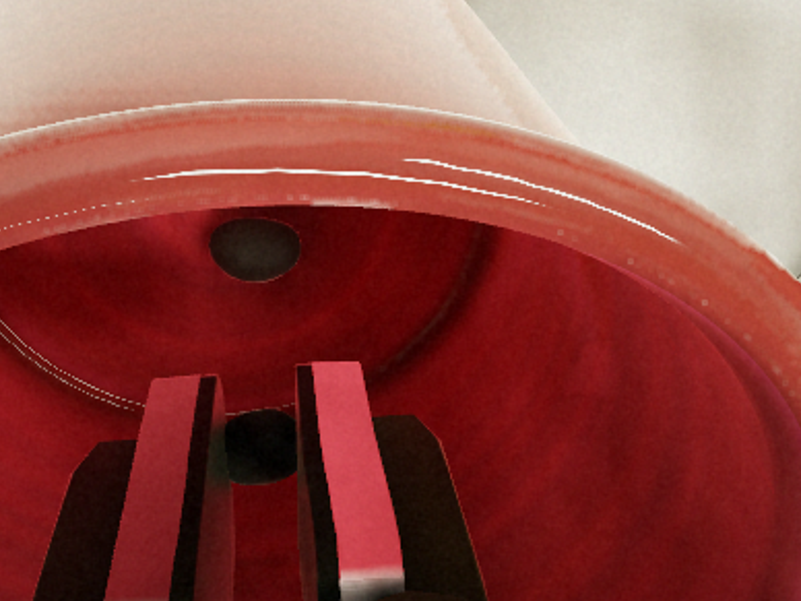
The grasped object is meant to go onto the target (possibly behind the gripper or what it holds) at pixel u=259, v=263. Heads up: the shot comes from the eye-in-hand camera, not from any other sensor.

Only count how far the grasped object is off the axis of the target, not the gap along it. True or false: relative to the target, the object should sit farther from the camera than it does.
False

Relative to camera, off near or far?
Far

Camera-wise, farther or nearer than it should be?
Farther

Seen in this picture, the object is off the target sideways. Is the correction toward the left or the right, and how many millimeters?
Toward the right, 2.5 mm

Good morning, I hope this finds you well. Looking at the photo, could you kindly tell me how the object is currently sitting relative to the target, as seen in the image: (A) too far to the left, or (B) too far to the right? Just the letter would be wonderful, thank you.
A
